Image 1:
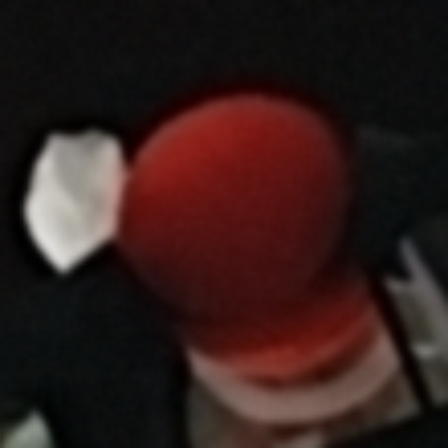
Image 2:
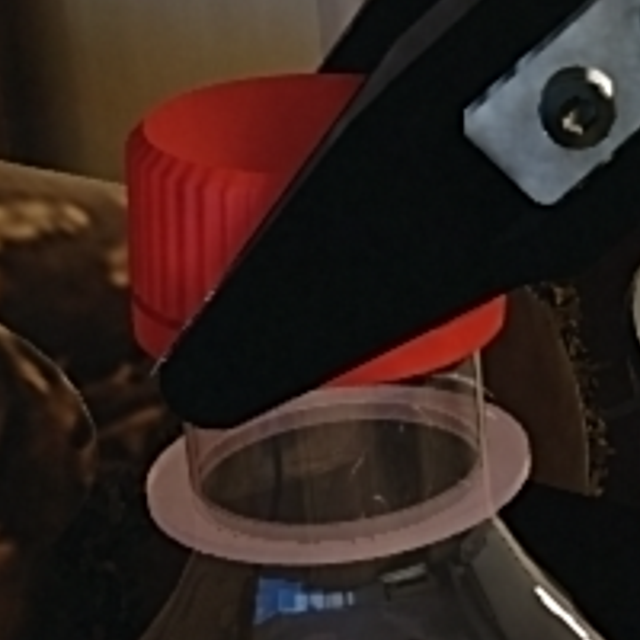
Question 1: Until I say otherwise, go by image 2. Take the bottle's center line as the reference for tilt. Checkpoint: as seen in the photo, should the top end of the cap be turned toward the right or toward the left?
left
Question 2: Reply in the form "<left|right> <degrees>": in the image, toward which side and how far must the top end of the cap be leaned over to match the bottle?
left 3
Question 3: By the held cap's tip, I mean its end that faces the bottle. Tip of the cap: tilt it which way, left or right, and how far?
3° to the right
